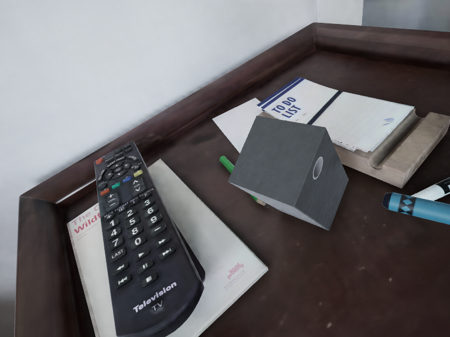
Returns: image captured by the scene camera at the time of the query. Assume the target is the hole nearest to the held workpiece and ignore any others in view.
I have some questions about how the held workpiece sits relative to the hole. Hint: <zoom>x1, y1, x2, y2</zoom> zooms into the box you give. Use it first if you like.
<zoom>210, 80, 450, 320</zoom>
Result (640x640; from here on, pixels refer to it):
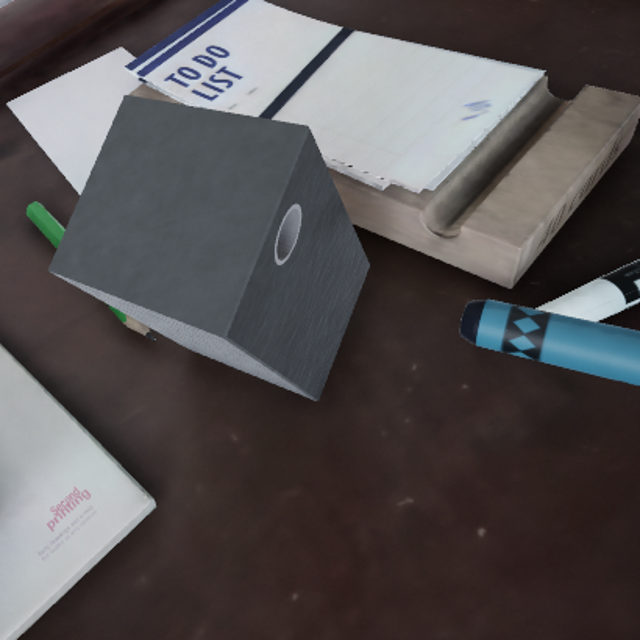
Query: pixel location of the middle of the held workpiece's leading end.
[461, 317]
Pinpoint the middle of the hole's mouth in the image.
[288, 234]
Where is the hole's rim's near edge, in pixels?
[280, 231]
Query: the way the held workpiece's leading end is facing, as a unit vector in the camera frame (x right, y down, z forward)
[-0.76, -0.19, 0.62]
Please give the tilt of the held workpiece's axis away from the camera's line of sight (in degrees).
83.9 deg
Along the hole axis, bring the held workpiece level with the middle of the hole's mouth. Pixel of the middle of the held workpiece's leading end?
[274, 262]
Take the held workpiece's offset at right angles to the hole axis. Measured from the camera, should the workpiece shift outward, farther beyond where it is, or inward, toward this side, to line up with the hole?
Outward
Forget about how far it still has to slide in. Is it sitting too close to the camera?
Yes
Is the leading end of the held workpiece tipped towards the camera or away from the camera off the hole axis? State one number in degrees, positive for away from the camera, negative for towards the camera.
+1.6
